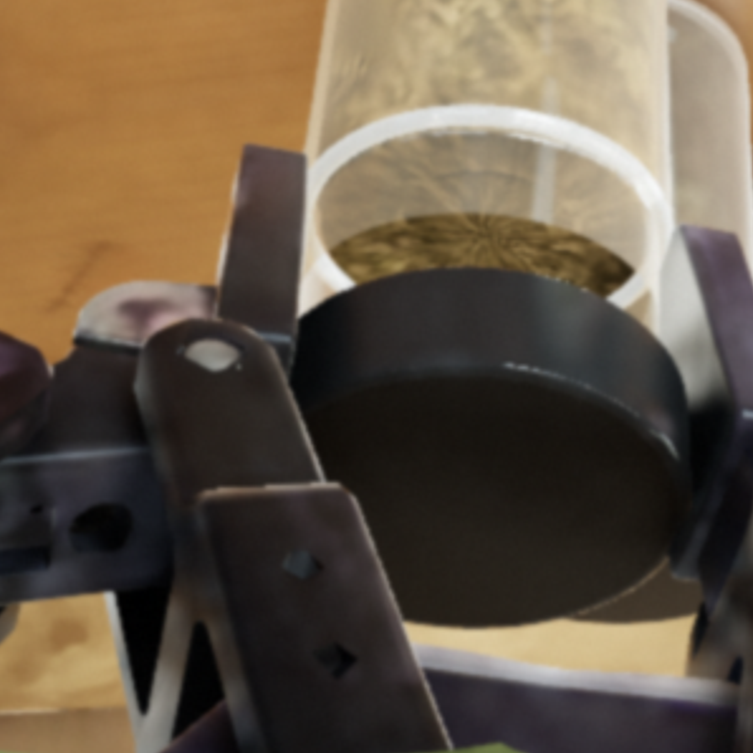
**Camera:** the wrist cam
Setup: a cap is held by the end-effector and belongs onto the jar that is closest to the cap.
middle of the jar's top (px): x=483, y=244
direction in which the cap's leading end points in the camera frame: [0.00, -0.71, 0.70]
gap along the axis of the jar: 23 mm
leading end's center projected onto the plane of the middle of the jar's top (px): x=484, y=234
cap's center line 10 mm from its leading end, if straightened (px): x=468, y=498
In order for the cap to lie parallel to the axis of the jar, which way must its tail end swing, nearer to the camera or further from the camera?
further
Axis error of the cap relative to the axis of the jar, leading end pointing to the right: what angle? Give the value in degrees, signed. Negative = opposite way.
-1
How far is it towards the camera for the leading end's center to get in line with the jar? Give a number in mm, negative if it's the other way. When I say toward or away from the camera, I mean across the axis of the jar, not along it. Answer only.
-2
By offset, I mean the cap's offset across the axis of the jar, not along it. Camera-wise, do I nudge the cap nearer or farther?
farther
